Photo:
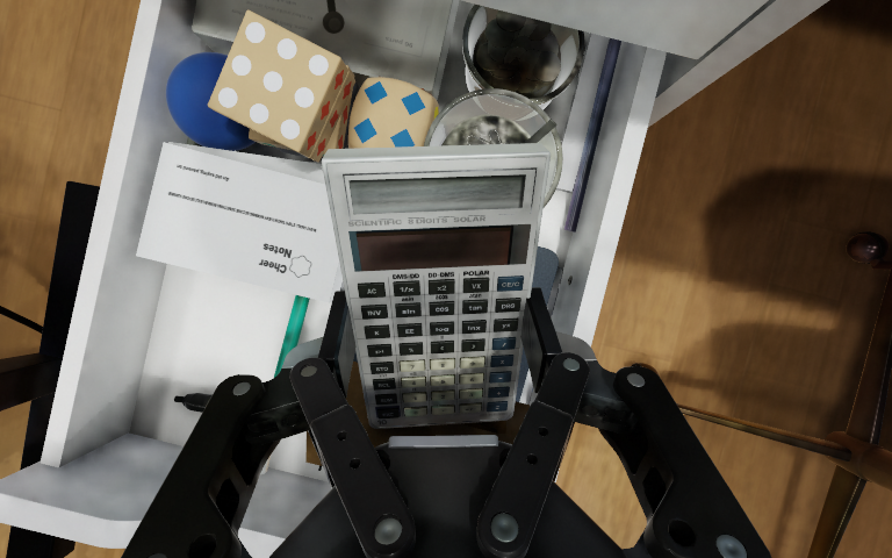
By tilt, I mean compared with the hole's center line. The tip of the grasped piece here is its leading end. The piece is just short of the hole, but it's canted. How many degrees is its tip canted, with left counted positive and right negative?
-11°

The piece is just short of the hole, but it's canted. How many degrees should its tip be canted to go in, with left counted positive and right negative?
+11°

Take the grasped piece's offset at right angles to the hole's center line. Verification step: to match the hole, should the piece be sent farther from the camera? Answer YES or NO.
YES

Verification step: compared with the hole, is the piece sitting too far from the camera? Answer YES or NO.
NO

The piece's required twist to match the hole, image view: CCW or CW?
CW

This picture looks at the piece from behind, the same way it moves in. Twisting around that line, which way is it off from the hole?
Counterclockwise.

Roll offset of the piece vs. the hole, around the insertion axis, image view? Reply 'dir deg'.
ccw 12

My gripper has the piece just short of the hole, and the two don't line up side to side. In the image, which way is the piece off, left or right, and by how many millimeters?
Right, 3.0 mm

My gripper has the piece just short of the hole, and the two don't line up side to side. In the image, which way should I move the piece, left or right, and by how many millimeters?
Left, 3.0 mm
